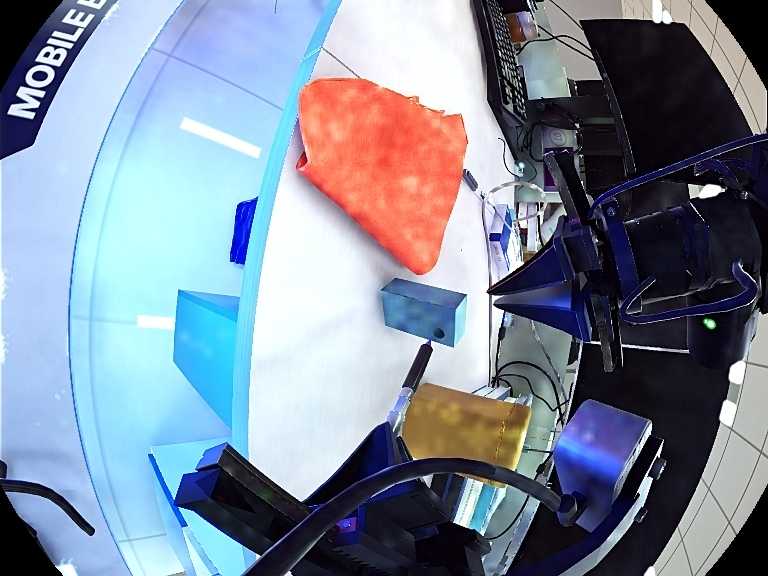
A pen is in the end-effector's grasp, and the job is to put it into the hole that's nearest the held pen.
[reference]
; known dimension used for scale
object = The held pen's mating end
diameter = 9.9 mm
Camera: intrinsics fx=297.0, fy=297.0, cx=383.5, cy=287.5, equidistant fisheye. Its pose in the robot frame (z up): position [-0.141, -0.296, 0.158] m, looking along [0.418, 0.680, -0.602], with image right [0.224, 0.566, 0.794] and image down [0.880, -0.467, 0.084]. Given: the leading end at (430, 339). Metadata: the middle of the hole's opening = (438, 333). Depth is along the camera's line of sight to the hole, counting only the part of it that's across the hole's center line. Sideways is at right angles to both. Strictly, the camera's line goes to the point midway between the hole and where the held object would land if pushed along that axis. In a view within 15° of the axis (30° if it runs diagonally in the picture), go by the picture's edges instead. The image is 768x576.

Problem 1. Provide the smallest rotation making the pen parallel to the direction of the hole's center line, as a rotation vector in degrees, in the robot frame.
[12, 0, -2]
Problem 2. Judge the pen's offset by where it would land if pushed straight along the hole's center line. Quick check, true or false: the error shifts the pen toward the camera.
True
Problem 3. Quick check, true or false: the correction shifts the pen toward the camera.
False
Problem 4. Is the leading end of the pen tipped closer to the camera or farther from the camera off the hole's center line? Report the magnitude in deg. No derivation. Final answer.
Farther, 6°
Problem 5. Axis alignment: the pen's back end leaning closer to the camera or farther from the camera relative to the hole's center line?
Closer
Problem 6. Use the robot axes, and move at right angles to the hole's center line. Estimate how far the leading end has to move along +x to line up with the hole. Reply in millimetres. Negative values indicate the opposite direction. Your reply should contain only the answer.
4.5
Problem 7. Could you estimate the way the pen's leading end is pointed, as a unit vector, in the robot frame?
[-0.03, 0.98, -0.21]
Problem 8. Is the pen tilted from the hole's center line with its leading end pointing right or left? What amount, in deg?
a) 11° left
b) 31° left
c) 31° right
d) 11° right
a
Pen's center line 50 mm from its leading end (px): (409, 388)
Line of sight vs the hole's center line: 46°
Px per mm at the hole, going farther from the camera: 0.9
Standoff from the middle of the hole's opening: 14.9 mm
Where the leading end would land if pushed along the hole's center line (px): (438, 328)
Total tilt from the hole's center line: 12°
